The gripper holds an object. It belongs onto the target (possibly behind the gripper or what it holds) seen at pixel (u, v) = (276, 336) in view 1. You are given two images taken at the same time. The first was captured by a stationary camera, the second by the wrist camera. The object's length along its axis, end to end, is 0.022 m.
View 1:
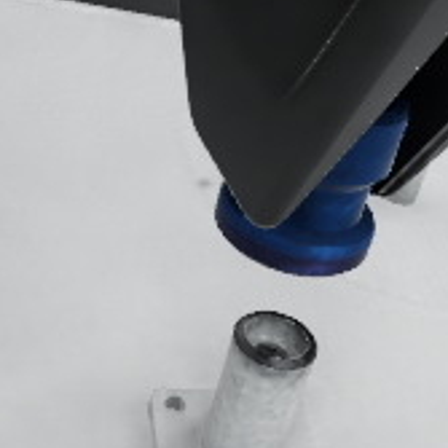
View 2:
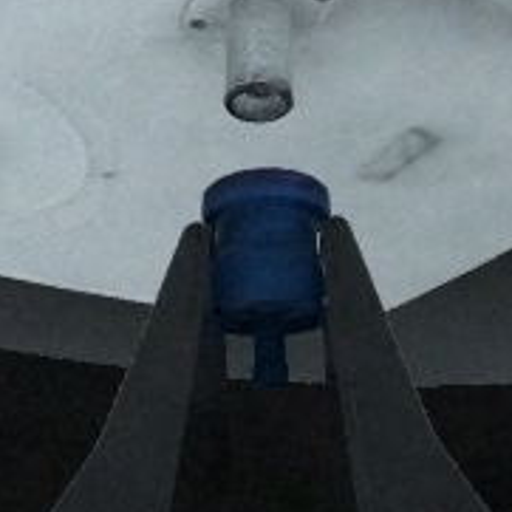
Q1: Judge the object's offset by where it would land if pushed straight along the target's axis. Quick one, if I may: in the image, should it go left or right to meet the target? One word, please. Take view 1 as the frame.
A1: right
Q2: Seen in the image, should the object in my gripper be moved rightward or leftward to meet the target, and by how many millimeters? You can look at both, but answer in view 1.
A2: Rightward, 1.8 mm
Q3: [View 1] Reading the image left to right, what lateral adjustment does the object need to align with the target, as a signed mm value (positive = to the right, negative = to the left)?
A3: +1.8 mm
